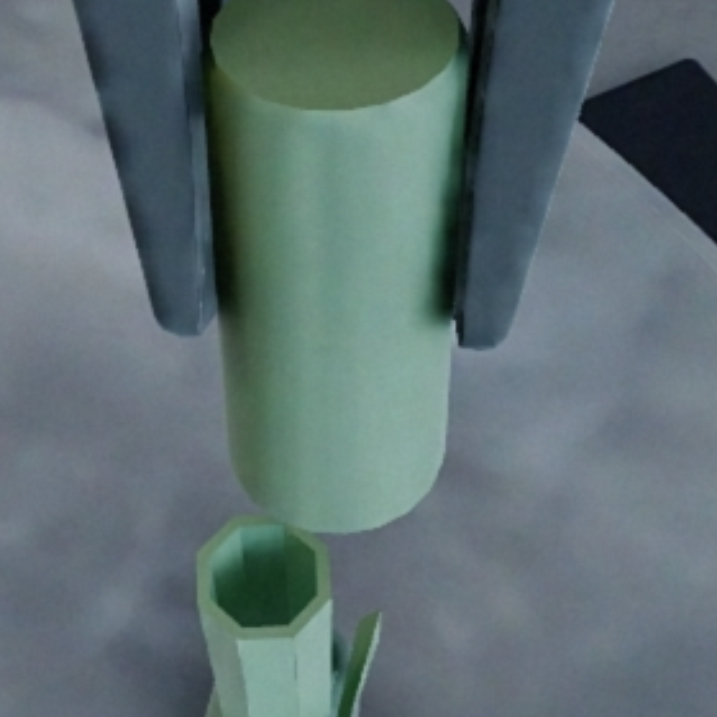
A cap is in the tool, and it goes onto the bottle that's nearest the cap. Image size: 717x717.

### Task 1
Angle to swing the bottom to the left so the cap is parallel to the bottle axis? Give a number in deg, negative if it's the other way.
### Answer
0
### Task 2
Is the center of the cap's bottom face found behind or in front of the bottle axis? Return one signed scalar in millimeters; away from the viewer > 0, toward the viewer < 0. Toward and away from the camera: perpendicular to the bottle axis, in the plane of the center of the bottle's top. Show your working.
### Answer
Bottom at [334, 444], bottle at [263, 574]
Gap along the axis ≈ 27.2 mm
Pushed straight on, it lands at [334, 557]
Its miss has a component of 14.3 px away from the viewer
Scale that way ≈ 8.29 px/mm
Offset = 14.3 / 8.29 = 1.7 mm
Answer: 1.7
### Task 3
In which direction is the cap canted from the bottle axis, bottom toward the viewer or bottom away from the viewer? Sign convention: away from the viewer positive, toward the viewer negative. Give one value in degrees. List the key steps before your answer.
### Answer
If it were straight, the cap would be seen about 28° from end-on
It's seen about 37° from end-on
Its back end leans 37 - 28 = 9° away from the viewer, so its bottom points toward the viewer
Answer: -9
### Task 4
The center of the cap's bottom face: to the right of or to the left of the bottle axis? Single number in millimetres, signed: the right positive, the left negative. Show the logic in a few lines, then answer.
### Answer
Bottom at [334, 444], bottle at [263, 574]
Gap along the axis ≈ 27.2 mm
Pushed straight on, it lands at [334, 557]
Its miss has a component of 71.8 px to the right
Scale that way ≈ 8.91 px/mm
Offset = 71.8 / 8.91 = 8.1 mm
Answer: 8.1
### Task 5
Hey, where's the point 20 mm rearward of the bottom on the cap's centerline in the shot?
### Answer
[334, 300]
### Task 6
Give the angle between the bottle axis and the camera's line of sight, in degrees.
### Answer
23°
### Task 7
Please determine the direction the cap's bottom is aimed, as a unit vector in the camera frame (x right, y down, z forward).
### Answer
[0.07, 0.65, 0.76]
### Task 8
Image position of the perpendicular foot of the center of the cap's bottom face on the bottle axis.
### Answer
[250, 464]
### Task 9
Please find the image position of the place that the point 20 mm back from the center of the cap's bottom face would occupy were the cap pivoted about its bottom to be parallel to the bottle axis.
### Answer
[335, 330]
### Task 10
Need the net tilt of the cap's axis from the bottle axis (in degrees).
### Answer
9°
